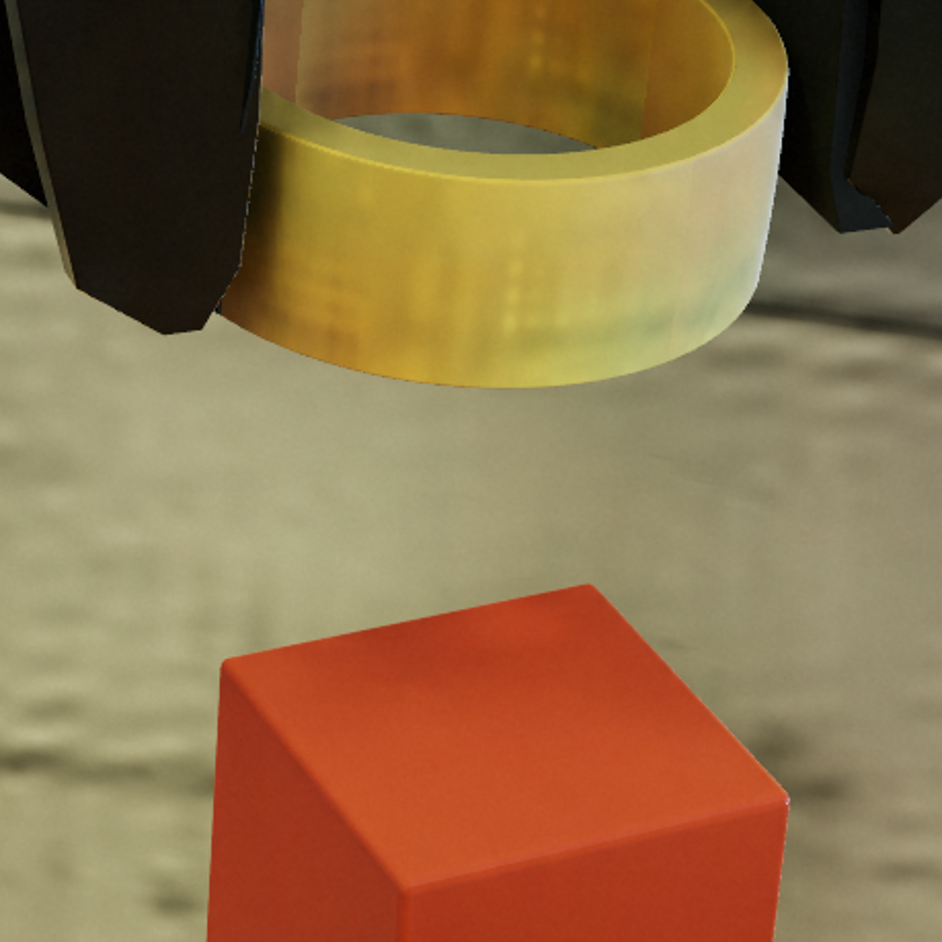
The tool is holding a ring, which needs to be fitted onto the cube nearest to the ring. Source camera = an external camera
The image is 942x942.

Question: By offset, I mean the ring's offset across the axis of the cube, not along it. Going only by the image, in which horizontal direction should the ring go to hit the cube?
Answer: Rightward
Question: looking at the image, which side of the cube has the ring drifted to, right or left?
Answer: left
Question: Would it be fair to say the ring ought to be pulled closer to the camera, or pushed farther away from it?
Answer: pulled
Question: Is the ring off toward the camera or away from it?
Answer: away
